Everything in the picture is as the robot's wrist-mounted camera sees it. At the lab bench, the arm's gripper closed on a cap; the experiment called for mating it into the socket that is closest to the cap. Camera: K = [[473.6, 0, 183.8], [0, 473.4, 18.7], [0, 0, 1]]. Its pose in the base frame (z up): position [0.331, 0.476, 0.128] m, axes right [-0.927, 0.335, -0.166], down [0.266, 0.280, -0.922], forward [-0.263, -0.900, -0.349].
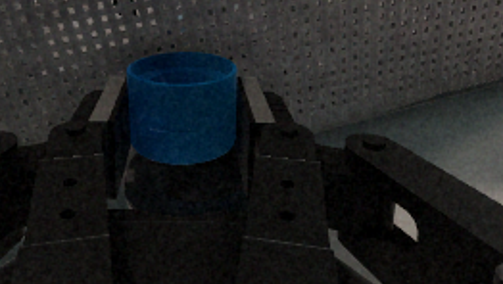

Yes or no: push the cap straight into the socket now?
No. Tilt the cap's upper end 9° left and 9° to the near side, pivoting on its leading end. Move the cap 0.6 cm right and 0.4 cm to the far side. Then guide it straight in.
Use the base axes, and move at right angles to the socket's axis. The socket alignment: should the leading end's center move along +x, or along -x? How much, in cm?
-x, 0.7 cm
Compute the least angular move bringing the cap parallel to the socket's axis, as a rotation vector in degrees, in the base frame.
[-6, 11, 0]
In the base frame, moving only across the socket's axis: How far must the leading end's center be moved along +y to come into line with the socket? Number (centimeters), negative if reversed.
-0.2
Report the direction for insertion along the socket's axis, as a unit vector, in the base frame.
[0.00, 0.00, -1.00]
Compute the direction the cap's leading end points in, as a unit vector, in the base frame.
[0.19, 0.10, -0.98]
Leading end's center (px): [183, 140]
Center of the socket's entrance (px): [206, 164]
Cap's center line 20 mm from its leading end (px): [182, 80]
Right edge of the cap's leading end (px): [235, 138]
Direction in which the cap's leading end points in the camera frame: [0.02, 0.98, 0.20]
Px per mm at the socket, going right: 3.0
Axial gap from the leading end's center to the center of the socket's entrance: 1.3 cm
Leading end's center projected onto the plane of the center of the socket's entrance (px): [190, 174]
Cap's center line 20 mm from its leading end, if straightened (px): [172, 85]
